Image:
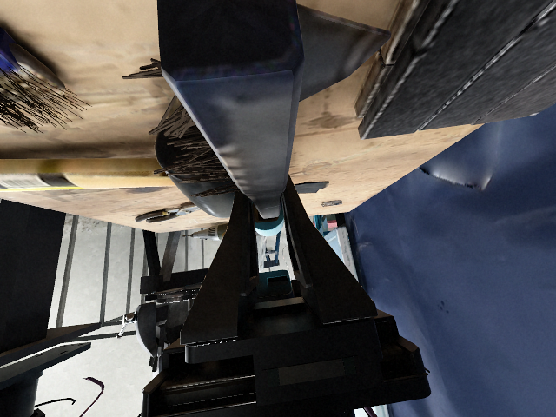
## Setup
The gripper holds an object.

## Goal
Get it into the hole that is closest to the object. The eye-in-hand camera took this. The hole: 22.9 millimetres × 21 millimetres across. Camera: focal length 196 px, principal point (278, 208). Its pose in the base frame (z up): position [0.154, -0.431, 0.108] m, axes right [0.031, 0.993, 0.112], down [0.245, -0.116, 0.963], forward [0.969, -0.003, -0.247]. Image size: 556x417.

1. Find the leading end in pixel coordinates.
(270, 209)

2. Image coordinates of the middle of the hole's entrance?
(265, 210)

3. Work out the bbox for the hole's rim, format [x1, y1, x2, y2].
[254, 200, 276, 221]

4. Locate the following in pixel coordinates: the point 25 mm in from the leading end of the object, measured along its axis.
(269, 205)

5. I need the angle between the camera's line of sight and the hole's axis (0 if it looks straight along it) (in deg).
14

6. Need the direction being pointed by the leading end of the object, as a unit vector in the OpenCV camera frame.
[-0.01, 0.17, 0.99]

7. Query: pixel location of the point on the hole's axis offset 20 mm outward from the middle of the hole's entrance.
(264, 206)

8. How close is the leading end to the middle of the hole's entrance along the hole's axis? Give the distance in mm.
Hard to tell when looking along the axis: roughly 0 to 15 mm. A look from the side would help.

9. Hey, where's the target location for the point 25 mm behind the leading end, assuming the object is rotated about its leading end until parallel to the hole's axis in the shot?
(268, 203)

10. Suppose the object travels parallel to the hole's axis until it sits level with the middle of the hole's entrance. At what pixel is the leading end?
(270, 211)

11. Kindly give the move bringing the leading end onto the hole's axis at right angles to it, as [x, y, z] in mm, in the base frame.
[-0.1, -5.4, -1.1]

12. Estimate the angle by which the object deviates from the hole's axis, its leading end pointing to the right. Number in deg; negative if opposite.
-1

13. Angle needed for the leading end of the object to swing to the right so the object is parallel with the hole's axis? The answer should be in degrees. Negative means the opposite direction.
1

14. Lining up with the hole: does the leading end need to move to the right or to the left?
left

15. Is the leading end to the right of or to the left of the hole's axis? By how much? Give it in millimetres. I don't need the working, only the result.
5.5 mm right

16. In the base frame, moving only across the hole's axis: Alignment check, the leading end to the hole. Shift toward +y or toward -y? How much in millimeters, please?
5.4 mm -y

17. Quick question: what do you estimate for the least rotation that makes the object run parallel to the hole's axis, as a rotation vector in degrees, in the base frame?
[0, -5, 0]

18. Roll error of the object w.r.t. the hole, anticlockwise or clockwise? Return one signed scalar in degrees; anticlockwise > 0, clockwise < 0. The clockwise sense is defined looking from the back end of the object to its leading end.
1

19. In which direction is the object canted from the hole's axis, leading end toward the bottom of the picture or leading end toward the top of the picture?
up
